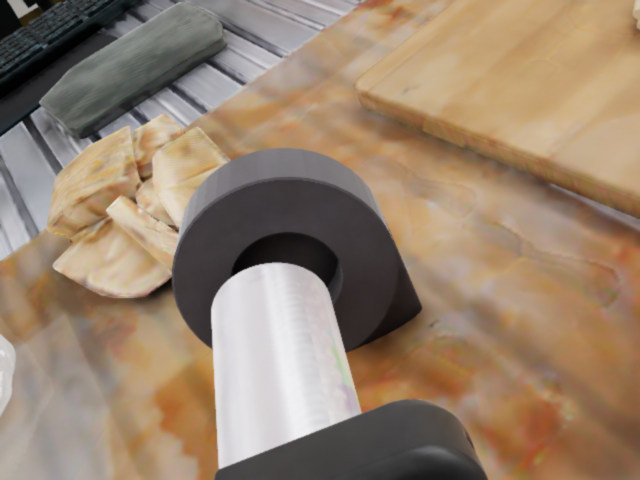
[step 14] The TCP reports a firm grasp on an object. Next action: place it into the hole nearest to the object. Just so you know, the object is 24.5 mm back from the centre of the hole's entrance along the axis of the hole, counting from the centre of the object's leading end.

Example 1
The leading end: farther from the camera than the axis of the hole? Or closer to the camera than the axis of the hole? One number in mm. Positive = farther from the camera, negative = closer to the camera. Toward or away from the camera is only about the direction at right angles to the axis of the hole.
-5.3
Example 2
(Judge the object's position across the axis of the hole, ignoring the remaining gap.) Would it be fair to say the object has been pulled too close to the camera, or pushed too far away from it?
pulled
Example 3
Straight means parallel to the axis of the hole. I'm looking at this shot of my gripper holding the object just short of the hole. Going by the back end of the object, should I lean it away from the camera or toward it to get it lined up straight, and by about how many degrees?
Toward the camera, 8°
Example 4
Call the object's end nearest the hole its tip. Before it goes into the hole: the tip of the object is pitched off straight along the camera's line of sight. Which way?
Toward the lens
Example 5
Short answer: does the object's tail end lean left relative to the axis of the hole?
no
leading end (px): [271, 308]
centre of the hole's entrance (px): [286, 281]
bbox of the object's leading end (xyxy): [210, 260, 329, 350]
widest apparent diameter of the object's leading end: 120 px
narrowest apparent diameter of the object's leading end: 88 px
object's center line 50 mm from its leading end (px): [290, 425]
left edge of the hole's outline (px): [230, 286]
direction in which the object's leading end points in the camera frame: [-0.16, -0.59, 0.79]
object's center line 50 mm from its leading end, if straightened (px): [276, 409]
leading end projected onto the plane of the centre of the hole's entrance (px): [269, 271]
